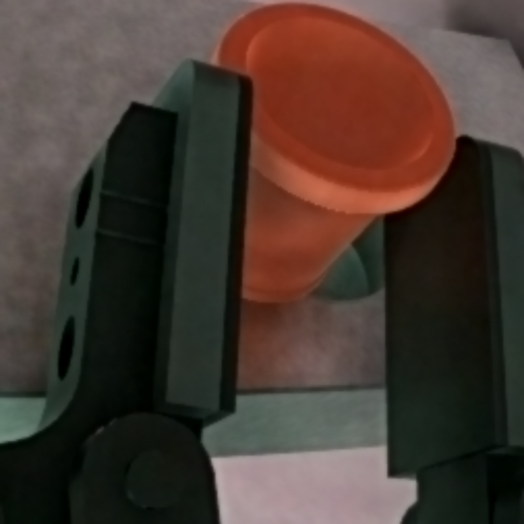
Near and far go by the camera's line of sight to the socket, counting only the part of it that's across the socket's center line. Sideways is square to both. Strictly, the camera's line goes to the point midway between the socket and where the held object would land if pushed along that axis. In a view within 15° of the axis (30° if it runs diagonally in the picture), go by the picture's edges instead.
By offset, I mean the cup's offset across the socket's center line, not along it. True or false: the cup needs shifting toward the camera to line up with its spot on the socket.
False
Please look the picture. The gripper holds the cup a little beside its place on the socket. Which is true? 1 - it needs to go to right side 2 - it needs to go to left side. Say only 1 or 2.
1
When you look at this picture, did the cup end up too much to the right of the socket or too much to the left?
left
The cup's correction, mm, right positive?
6.1 mm
